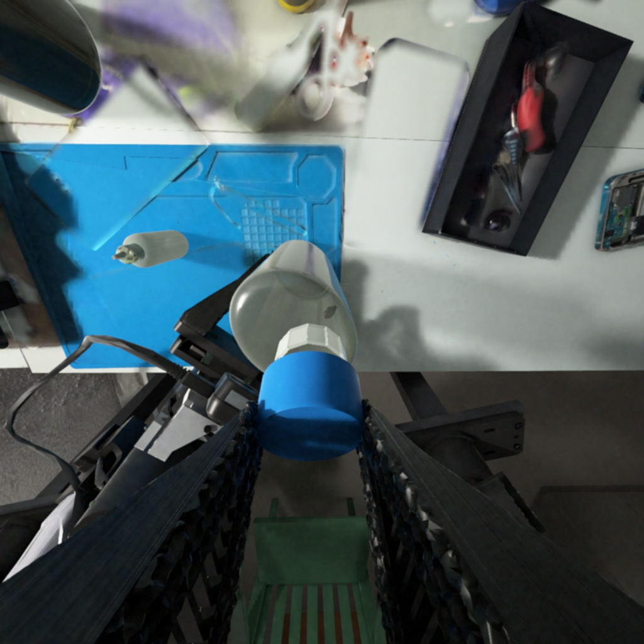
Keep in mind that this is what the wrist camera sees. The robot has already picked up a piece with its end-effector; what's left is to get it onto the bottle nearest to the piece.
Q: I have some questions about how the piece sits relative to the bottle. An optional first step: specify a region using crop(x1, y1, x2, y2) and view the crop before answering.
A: crop(230, 310, 370, 450)
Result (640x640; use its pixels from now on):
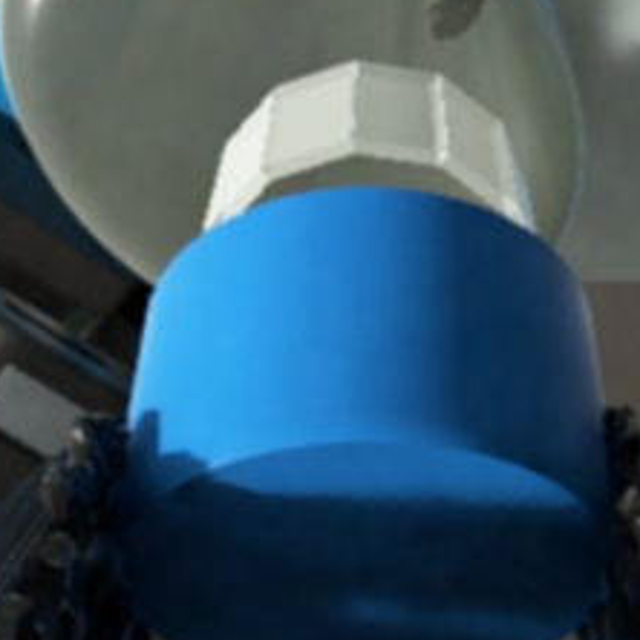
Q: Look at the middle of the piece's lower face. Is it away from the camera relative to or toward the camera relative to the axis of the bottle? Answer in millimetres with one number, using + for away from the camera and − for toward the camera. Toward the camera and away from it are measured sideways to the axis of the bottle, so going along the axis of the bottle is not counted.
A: 0.0
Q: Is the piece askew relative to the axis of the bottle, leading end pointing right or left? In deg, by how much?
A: left, 0.2°
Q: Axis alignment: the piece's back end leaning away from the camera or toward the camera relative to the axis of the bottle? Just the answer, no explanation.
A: away
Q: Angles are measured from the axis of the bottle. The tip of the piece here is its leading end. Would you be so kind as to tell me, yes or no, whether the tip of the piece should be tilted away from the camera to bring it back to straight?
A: Yes
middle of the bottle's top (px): [369, 297]
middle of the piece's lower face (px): [370, 341]
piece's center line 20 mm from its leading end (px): [368, 561]
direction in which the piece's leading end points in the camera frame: [-0.03, -0.64, 0.77]
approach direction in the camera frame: [-0.03, -0.38, 0.93]
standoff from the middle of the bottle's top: 6.6 mm
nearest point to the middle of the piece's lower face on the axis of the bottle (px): [368, 340]
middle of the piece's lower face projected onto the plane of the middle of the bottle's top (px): [371, 298]
